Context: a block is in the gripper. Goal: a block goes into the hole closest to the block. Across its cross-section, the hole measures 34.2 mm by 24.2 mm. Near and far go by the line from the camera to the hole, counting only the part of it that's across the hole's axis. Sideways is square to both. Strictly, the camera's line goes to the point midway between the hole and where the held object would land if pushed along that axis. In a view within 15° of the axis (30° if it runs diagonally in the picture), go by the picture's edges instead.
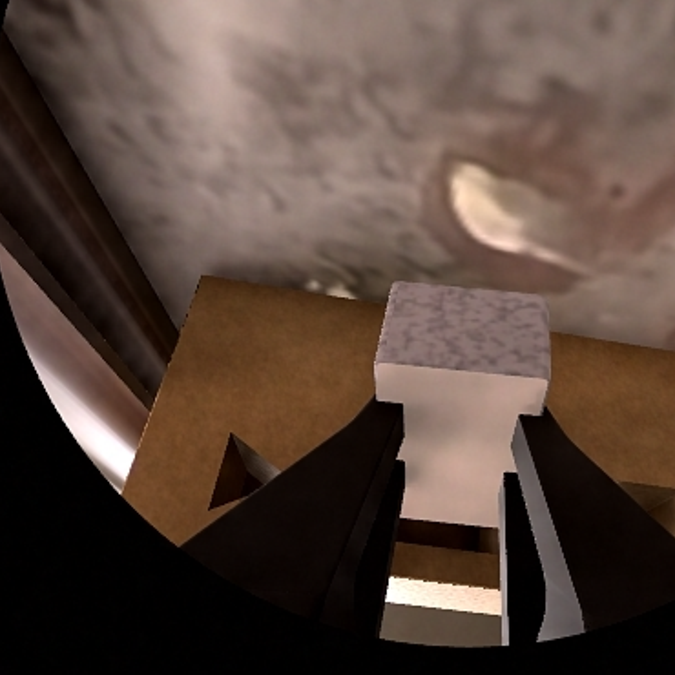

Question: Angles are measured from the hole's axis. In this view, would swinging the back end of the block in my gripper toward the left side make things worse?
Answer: Yes
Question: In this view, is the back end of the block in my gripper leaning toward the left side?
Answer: Yes
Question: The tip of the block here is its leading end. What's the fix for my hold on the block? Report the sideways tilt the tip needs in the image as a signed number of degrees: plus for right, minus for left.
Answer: -12°
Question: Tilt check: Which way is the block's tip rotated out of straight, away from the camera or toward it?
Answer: The tip is rotated 8° toward the camera.
